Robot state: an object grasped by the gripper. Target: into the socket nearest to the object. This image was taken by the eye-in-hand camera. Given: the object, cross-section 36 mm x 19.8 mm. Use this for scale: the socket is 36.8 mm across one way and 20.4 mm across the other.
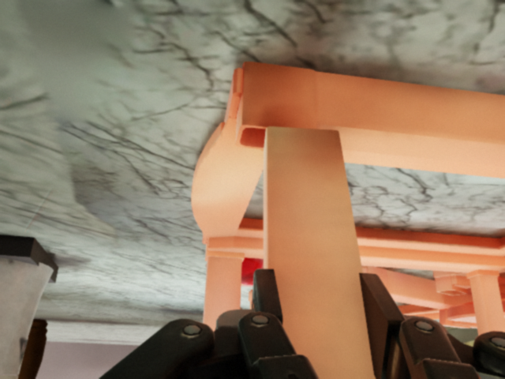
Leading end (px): [300, 143]
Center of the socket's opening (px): [275, 139]
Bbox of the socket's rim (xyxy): [238, 126, 314, 151]
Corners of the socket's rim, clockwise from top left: [243, 126], [314, 134], [303, 151], [238, 145]
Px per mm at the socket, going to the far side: 0.9
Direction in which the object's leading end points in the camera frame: [0.02, -0.74, 0.67]
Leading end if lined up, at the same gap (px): [275, 153]
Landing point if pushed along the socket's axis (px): [300, 128]
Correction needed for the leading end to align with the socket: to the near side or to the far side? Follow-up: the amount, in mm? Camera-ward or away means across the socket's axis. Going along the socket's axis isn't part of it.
11.2 mm to the far side
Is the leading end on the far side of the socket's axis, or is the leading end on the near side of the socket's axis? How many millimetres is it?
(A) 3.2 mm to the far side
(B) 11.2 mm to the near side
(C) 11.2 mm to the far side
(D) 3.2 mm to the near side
B
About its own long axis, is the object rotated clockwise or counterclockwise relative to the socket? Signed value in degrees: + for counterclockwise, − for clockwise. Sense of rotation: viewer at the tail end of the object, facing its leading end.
6
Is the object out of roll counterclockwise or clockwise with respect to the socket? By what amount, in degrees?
6 degrees counterclockwise
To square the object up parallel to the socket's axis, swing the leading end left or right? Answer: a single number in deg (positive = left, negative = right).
-2
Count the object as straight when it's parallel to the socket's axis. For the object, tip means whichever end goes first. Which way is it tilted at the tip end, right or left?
left
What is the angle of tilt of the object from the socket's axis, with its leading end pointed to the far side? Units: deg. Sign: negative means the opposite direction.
19
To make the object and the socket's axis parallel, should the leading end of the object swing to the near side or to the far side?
Near side
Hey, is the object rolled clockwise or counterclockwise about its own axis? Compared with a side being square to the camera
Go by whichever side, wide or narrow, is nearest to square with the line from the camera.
Clockwise
